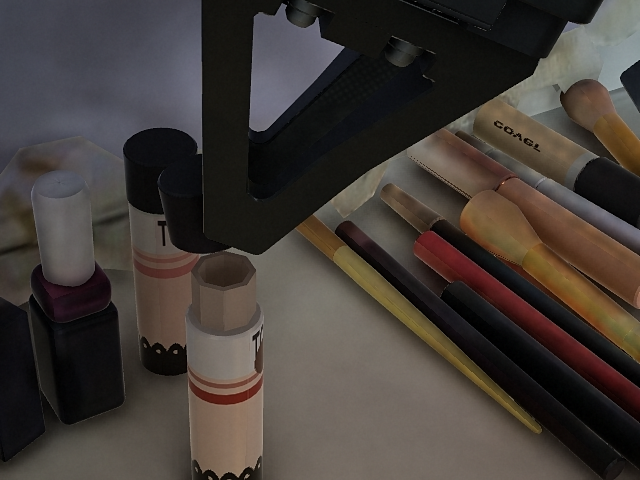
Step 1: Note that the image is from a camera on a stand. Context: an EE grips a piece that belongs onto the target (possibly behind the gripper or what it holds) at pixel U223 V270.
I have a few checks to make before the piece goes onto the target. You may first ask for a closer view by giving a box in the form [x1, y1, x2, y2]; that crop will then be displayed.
[140, 130, 320, 310]
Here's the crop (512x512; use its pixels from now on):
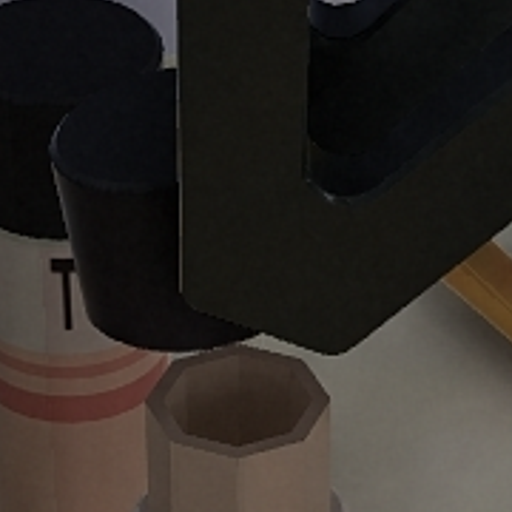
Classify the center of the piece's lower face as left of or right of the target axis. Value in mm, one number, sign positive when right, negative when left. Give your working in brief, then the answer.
Leading end at [204, 290], target at [238, 399]
Gap along the axis ≈ 9.0 mm
Pushed straight on, it lands at [207, 376]
Its miss has a component of 31.1 px left
Scale that way ≈ 12.04 px/mm
Offset = 31.1 / 12.04 = 2.6 mm
Answer: -2.6
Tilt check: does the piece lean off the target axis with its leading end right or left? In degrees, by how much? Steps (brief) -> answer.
Leading end at [204, 290]
10 mm back along its center line: [183, 186]
If it were straight, that would be at [202, 189]
The difference has a component of 19.0 px left
At about 12.46 px/mm, that's 19.0 / 12.46 = 1.5 mm
Its rear end leans asin(1.5 / 10) = 9° that way, so its leading end points right
Answer: right, 9°
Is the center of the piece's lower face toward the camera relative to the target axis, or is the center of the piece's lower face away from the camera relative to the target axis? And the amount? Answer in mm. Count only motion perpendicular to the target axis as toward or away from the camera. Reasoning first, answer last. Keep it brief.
Leading end at [204, 290], target at [238, 399]
Gap along the axis ≈ 9.0 mm
Pushed straight on, it lands at [207, 376]
Its miss has a component of 23.8 px away from the camera
Scale that way ≈ 7.36 px/mm
Offset = 23.8 / 7.36 = 3.2 mm
Answer: away, 3.2 mm
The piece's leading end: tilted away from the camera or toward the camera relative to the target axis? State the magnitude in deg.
toward, 4°
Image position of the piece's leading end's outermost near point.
[204, 355]
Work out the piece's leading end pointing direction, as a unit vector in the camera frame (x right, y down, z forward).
[0.13, 0.83, 0.54]
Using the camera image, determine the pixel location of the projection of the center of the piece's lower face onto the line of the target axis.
[237, 312]
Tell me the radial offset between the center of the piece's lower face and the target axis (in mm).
4.1 mm
